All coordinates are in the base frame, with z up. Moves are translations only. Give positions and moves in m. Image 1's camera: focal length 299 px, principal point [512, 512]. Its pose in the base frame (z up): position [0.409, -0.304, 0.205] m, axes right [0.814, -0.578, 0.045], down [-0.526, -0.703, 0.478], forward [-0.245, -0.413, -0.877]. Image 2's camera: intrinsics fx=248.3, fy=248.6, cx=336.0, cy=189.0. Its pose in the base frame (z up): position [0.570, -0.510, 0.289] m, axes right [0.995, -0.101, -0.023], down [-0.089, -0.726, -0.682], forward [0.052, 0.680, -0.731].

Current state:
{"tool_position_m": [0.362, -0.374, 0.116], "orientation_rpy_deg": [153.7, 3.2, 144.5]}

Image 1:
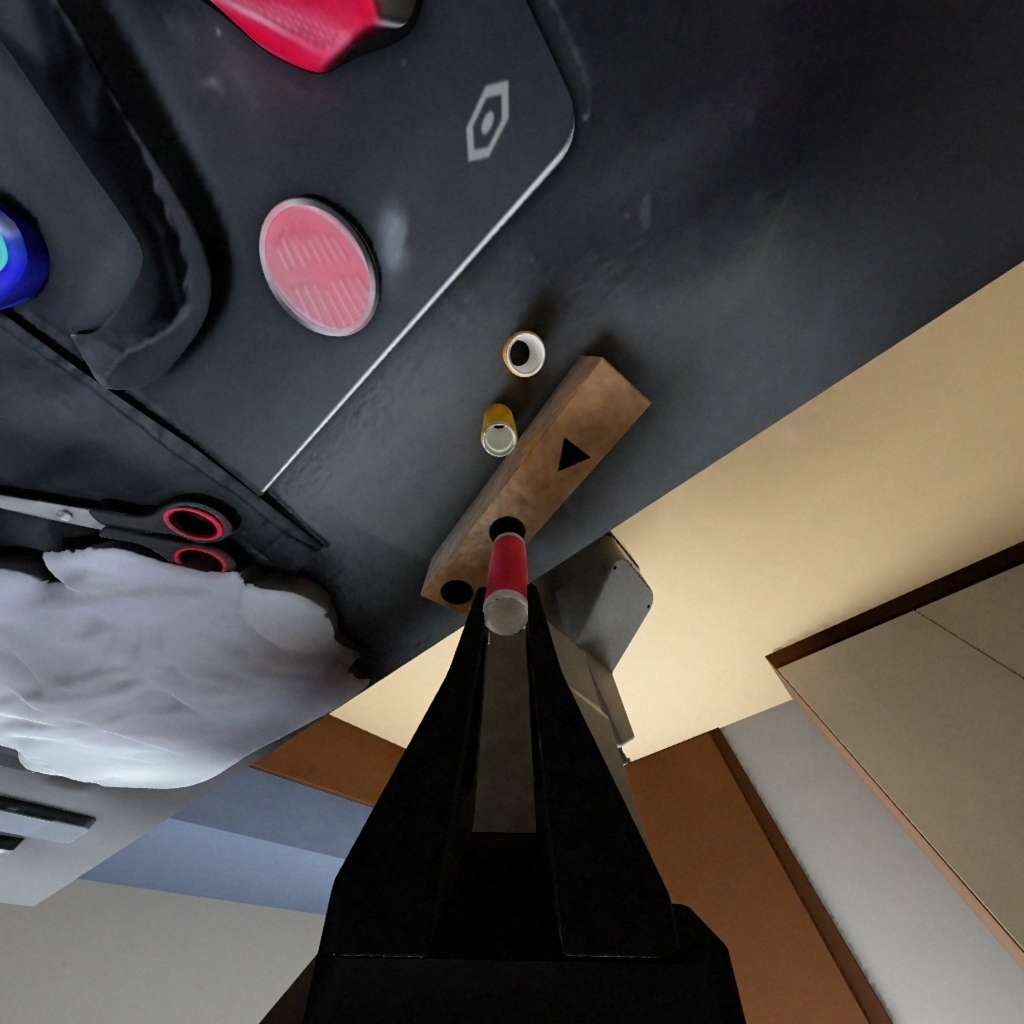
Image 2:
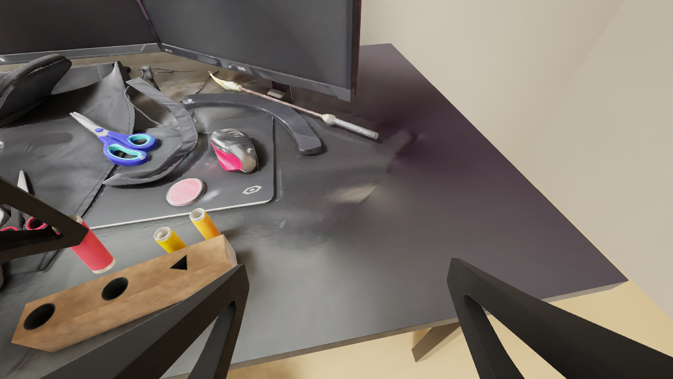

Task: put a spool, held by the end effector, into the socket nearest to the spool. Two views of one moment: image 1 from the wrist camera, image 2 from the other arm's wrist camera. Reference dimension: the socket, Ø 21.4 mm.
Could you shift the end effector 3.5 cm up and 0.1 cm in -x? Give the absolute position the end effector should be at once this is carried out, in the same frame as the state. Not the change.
[0.361, -0.374, 0.151]
